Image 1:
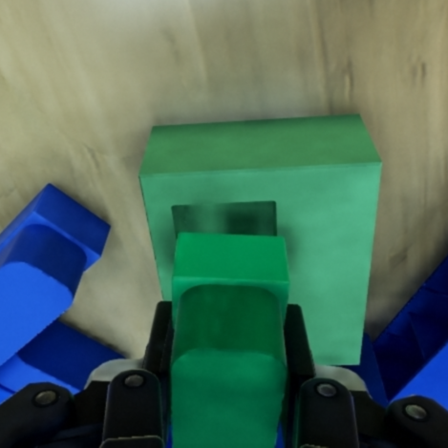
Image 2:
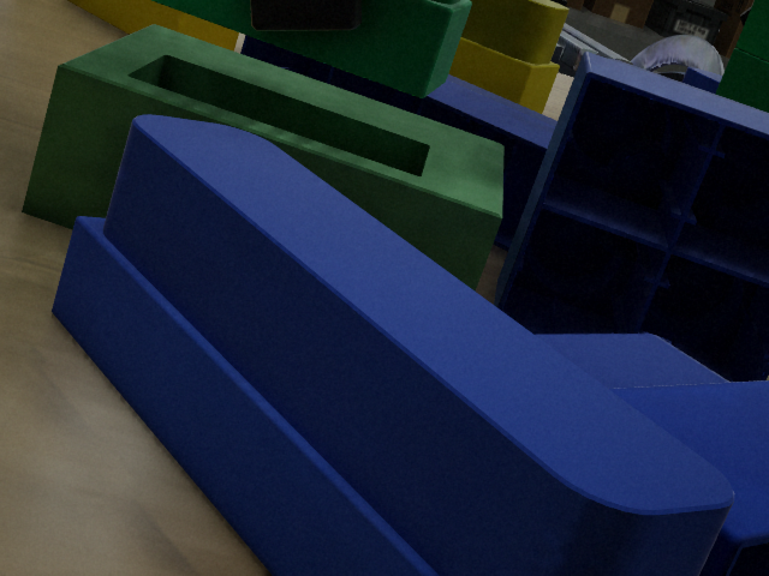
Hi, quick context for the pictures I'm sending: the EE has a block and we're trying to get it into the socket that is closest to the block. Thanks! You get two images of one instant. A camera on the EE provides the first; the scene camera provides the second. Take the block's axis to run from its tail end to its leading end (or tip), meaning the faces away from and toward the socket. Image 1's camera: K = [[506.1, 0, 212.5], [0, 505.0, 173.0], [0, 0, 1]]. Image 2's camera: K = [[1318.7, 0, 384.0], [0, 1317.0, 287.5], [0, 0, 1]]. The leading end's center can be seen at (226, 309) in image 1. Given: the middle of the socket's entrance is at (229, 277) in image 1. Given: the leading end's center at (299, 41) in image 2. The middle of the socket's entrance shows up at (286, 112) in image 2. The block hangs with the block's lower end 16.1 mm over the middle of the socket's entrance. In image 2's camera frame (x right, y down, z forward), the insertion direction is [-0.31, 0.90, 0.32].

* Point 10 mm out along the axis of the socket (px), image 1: (229, 298)
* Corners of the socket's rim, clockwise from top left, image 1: (170, 205), (276, 200), (279, 337), (192, 340)
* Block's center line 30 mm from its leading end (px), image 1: (225, 392)
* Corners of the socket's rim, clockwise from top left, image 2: (126, 75), (165, 54), (430, 145), (421, 177)
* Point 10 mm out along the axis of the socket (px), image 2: (299, 69)
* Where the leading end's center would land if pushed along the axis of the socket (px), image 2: (278, 110)
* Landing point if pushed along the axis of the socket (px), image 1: (227, 274)
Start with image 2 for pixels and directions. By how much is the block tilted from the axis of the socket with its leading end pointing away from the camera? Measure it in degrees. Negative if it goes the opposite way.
0
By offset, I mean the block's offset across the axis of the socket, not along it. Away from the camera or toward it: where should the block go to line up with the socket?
Away from it
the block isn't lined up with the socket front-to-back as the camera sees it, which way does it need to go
back, away from the camera
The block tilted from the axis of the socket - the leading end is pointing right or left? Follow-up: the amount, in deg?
0 degrees
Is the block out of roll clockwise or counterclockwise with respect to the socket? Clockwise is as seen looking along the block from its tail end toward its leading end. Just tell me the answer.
Clockwise
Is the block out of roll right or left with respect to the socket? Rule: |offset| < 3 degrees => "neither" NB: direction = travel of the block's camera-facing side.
Left
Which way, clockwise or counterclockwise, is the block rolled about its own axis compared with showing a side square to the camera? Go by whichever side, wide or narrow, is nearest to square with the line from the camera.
Clockwise
